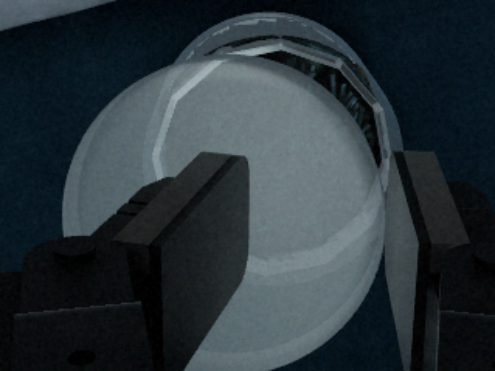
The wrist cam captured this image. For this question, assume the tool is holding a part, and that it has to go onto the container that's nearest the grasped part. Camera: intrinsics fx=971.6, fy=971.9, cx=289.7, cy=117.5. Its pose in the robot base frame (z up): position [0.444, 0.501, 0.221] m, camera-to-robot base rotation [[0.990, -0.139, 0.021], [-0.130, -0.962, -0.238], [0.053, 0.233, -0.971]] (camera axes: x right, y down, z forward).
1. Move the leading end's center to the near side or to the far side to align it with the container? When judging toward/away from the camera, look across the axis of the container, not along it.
near side
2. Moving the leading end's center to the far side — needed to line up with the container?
no
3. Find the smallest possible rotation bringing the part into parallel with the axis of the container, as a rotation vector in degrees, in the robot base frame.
[7, 3, 0]
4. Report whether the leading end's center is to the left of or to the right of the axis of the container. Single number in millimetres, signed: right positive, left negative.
-8.7
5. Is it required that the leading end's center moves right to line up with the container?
yes
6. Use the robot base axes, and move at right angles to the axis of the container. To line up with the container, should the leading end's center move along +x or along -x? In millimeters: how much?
+x, 8.9 mm
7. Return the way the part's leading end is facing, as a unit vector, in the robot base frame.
[0.06, -0.13, -0.99]
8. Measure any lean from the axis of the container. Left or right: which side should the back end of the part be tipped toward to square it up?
Right
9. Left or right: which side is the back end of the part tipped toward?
Left
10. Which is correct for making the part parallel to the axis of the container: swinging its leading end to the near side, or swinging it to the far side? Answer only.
near side
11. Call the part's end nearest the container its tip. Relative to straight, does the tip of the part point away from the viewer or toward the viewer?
away
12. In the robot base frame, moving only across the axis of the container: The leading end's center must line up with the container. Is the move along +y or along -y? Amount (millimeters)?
+y, 0.8 mm
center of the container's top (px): (273, 162)
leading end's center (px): (229, 206)
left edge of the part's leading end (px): (78, 212)
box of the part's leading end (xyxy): [78, 53, 381, 353]
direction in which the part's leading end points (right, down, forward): [0.02, -0.12, 0.99]
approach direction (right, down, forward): [-0.05, -0.23, 0.97]
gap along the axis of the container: 20.5 mm
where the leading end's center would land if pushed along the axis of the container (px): (230, 172)
